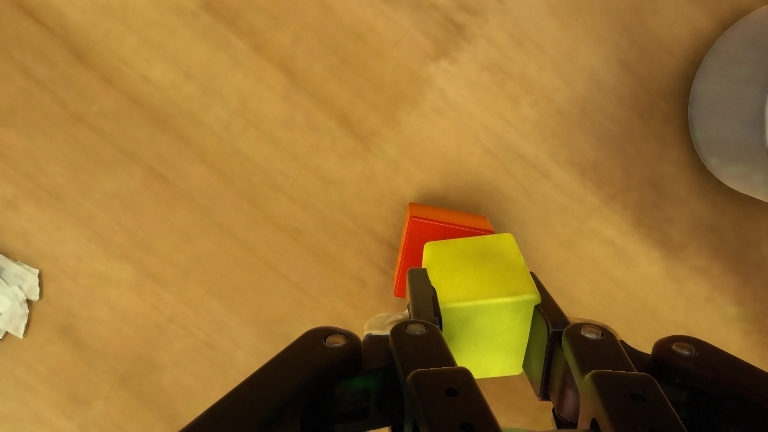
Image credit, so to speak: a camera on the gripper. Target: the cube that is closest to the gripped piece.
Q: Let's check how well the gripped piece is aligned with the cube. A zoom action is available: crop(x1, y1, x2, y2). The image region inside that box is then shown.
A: crop(320, 90, 600, 370)
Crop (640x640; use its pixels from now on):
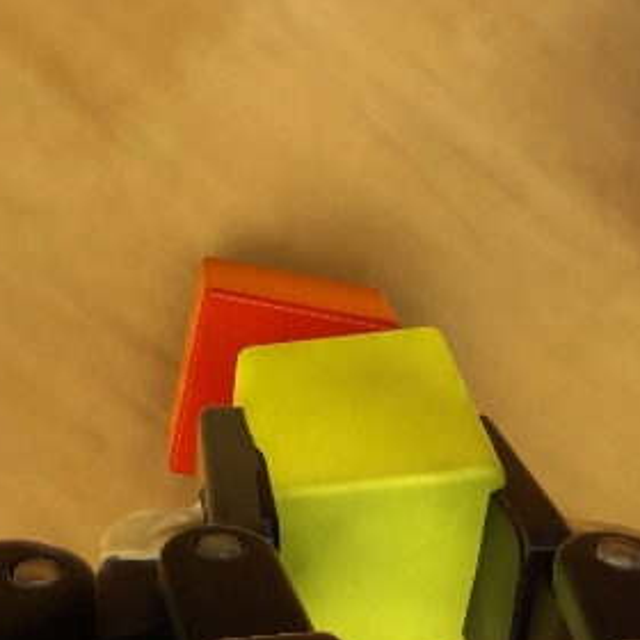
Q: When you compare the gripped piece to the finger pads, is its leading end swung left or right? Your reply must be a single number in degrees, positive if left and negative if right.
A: 0
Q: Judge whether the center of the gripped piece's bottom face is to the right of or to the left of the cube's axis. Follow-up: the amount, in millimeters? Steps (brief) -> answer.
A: Leading end at (327, 417), cube at (283, 400)
Gap along the axis ≈ 22.7 mm
Pushed straight on, it lands at (313, 374)
Its miss has a component of 35.8 px right
Scale that way ≈ 6.12 px/mm
Offset = 35.8 / 6.12 = 5.8 mm
=> right, 5.8 mm
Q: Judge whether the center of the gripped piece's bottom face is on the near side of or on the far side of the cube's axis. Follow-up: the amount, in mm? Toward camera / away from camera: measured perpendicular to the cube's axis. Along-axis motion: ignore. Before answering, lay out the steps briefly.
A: Leading end at (327, 417), cube at (283, 400)
Gap along the axis ≈ 22.7 mm
Pushed straight on, it lands at (313, 374)
Its miss has a component of 17.2 px to the near side
Scale that way ≈ 5.85 px/mm
Offset = 17.2 / 5.85 = 2.9 mm
=> near side, 2.9 mm
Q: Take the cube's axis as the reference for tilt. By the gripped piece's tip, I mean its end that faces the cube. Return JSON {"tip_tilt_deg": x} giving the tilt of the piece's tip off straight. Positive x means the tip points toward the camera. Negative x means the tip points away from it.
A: {"tip_tilt_deg": 16}
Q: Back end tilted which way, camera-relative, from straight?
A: Away from the camera.
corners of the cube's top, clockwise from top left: (203, 287), (403, 324), (360, 509), (167, 474)
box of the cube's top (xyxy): [167, 287, 403, 509]
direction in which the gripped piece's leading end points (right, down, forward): [-0.01, -0.47, 0.88]
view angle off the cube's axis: 18 degrees
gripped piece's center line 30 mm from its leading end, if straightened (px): (354, 495)
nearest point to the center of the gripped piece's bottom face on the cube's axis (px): (294, 446)
